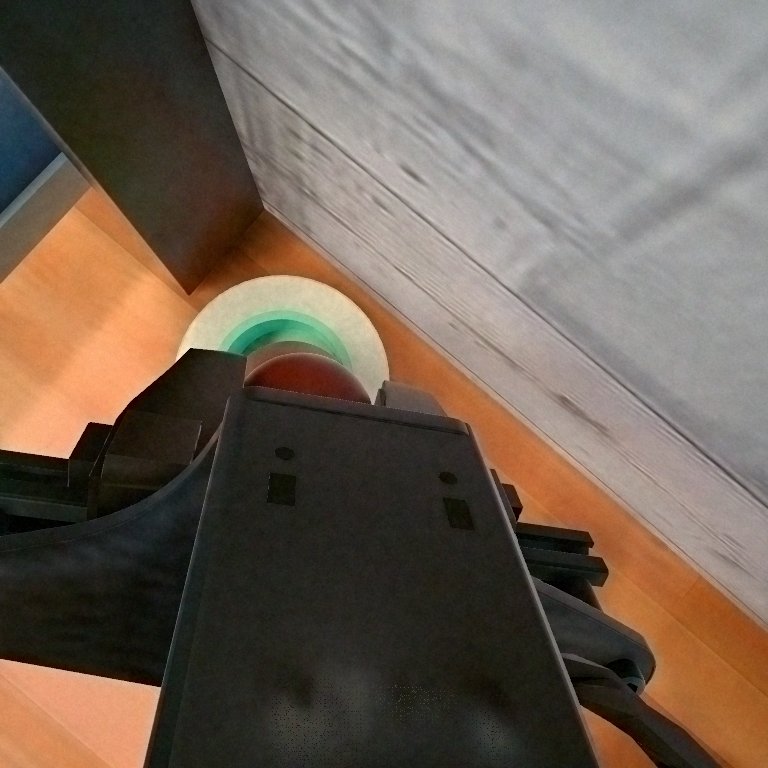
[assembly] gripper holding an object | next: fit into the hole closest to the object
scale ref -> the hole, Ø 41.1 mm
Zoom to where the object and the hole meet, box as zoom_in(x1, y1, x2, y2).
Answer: zoom_in(120, 280, 470, 630)
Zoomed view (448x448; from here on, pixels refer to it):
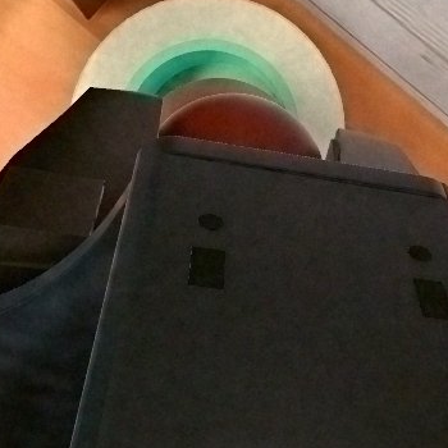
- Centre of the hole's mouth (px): x=207, y=129
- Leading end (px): x=218, y=162
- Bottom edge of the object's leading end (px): x=217, y=246
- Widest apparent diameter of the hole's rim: 161 px
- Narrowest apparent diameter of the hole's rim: 159 px
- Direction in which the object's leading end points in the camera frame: [-0.18, -0.04, 0.98]
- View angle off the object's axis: 5°
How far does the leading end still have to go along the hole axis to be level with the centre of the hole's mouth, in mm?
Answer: Can't tell exactly when looking along the axis: roughly 6 to 29 mm. A side view would help.
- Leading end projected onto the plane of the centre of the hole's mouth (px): x=225, y=164
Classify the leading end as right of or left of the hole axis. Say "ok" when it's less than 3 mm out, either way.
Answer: Right
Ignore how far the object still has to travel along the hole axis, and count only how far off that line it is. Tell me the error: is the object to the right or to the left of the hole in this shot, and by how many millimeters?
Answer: To the right, 5 millimeters
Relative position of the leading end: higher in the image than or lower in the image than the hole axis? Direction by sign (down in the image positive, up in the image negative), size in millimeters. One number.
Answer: 9
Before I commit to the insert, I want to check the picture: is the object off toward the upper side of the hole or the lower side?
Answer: It's off toward the lower side in the picture.
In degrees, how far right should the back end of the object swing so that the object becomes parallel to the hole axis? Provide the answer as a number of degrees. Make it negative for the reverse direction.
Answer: -7
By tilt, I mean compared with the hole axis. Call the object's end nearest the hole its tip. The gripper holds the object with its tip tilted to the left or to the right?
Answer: The tip is tilted to the left.
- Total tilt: 9°
